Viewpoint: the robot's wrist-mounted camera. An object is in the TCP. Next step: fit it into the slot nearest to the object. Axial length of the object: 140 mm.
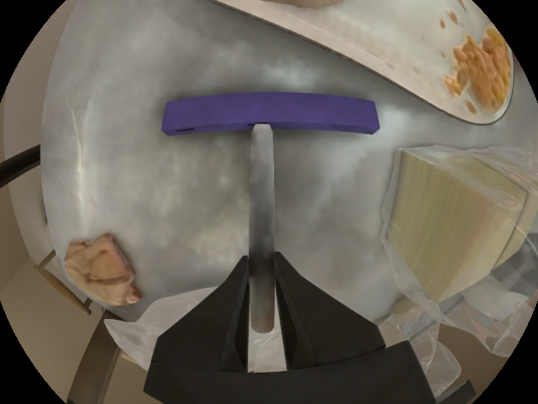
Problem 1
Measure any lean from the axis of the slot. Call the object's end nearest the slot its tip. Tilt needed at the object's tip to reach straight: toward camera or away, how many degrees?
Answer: Away, 15°
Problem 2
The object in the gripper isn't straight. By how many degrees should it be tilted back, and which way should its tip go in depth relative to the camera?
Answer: 15°, tip away from the camera
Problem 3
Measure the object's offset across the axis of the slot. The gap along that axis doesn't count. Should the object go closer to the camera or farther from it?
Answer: Farther
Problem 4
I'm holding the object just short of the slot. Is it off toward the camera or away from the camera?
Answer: It's off toward the camera.
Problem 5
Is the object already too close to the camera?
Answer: Yes
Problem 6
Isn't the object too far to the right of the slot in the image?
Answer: Yes
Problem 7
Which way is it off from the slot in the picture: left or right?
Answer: Right
